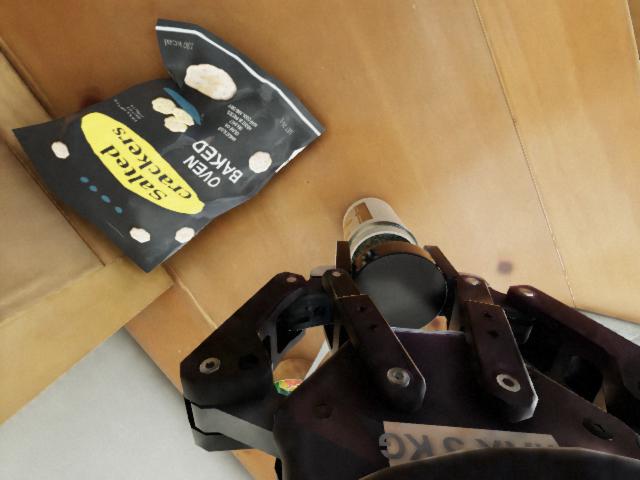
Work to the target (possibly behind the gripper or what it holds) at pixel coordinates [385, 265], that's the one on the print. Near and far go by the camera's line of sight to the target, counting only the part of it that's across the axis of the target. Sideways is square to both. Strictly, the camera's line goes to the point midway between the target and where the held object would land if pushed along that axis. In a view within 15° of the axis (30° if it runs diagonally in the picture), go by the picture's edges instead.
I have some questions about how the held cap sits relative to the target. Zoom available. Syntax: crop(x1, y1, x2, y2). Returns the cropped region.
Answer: crop(320, 190, 490, 360)
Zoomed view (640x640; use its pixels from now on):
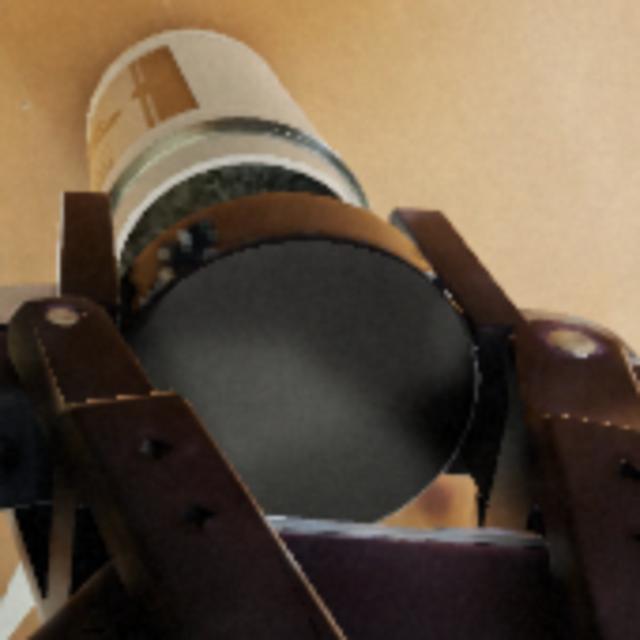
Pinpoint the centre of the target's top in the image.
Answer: (244,285)
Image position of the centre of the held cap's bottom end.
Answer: (270,348)
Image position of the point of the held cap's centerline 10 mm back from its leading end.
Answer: (286,391)
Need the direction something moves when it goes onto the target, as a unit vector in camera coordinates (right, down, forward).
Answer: [0.06, -0.32, 0.94]
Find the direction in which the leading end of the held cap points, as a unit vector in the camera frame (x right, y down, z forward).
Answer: [0.04, -0.39, 0.92]
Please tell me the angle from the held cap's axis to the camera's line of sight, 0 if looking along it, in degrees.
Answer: 33°
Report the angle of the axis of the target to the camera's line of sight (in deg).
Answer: 25°
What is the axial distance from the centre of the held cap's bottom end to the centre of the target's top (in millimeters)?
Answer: 19 mm
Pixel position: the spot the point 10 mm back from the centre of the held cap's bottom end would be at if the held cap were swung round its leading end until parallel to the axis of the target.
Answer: (284,386)
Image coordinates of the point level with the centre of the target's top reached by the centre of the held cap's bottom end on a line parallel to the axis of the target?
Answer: (248,289)
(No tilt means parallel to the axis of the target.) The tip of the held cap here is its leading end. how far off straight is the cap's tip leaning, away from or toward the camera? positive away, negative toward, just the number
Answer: -4°
